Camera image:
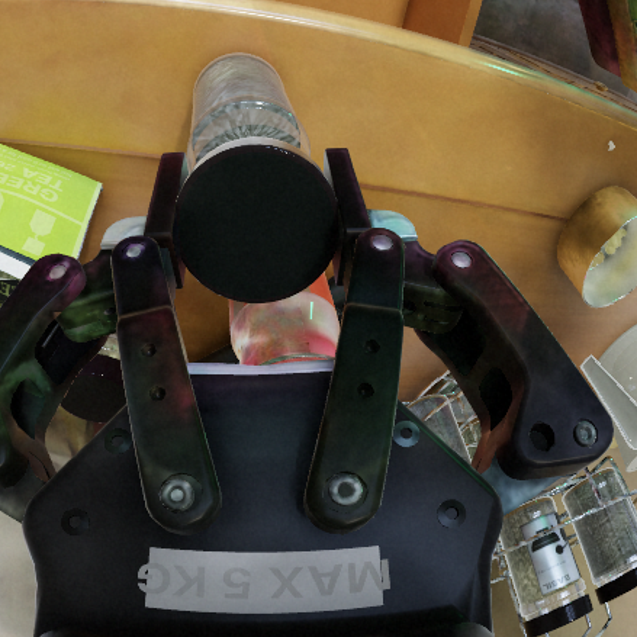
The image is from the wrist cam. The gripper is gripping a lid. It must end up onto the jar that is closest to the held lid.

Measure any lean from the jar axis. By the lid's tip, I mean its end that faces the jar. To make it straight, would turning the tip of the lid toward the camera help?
Yes
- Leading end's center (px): [256, 214]
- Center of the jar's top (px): [249, 161]
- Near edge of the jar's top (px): [239, 102]
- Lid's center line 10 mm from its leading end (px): [256, 226]
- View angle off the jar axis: 27°
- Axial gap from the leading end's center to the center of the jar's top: 33.9 mm
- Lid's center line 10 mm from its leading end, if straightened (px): [259, 234]
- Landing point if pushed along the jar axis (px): [248, 161]
